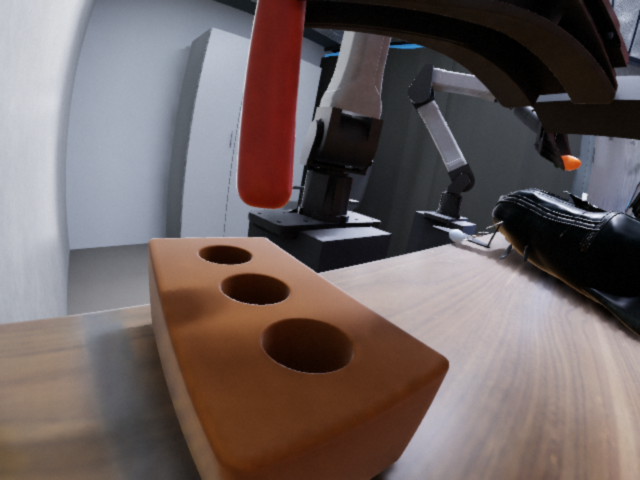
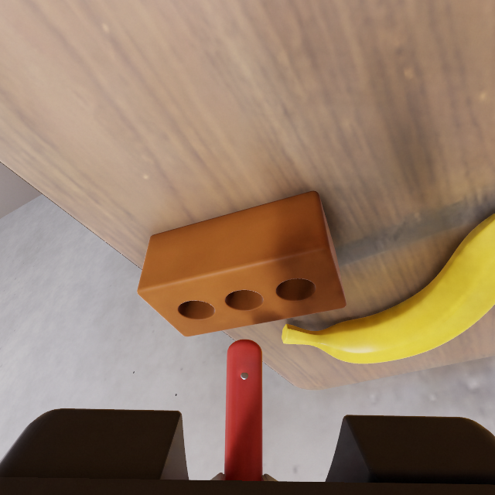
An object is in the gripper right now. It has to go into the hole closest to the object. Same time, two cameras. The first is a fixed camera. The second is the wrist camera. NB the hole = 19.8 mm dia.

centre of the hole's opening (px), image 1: (255, 287)
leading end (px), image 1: (264, 207)
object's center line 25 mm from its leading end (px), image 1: (273, 112)
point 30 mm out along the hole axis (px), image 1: (268, 181)
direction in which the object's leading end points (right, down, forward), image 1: [-0.11, 0.96, 0.26]
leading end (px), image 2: (244, 341)
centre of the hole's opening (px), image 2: (244, 300)
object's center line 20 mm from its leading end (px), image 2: (244, 384)
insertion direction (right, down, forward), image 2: [-0.02, -0.76, 0.65]
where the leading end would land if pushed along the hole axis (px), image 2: (244, 300)
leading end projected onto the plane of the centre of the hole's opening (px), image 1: (255, 287)

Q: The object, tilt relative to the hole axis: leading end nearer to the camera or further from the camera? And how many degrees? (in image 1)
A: 1° nearer

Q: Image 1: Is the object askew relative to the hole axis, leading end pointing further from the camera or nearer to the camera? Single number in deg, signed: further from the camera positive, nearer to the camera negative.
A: -1

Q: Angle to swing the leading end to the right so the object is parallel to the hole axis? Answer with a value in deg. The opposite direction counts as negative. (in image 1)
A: -4

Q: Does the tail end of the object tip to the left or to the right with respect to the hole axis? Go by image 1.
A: left
